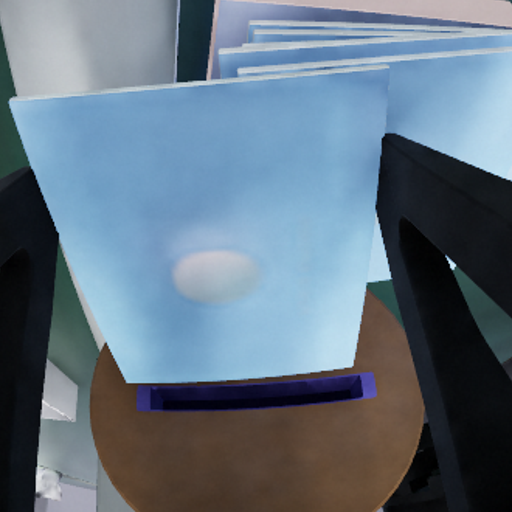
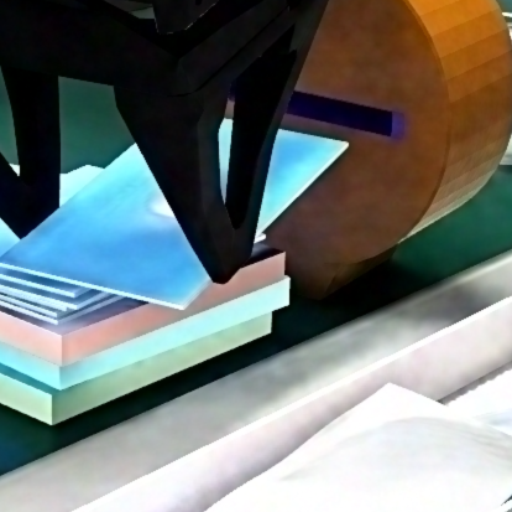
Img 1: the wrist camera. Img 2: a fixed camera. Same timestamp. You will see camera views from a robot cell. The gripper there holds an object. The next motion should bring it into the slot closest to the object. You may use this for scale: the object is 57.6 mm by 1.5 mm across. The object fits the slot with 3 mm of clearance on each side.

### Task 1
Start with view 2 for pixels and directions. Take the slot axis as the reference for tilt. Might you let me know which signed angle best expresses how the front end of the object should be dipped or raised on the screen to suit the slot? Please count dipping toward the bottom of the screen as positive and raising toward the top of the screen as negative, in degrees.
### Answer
+13°

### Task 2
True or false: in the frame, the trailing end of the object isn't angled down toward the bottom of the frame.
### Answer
False

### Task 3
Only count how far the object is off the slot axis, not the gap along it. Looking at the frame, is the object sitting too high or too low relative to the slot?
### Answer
Too low

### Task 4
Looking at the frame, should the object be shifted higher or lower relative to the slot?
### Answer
Higher

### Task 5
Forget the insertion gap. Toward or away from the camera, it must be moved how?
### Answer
Away from the camera

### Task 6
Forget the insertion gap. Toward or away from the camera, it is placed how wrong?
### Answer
Too much toward the camera

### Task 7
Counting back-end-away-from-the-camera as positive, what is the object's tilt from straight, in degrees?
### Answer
6 degrees

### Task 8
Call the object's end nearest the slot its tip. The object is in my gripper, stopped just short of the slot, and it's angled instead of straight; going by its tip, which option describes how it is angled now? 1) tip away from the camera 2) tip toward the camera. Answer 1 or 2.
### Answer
2
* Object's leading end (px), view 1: (239, 377)
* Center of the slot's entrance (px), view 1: (256, 396)
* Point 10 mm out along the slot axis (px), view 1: (255, 389)
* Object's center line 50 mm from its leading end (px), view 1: (218, 252)
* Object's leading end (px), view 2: (260, 127)
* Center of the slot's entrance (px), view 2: (299, 104)
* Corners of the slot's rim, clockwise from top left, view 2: (209, 72), (392, 112), (391, 136), (209, 96)
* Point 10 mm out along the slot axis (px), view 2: (281, 111)
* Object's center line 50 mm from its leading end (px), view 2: (165, 214)
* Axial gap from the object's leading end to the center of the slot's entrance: 27 mm
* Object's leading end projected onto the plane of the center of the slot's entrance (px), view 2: (309, 105)
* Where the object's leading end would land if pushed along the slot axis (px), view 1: (243, 397)
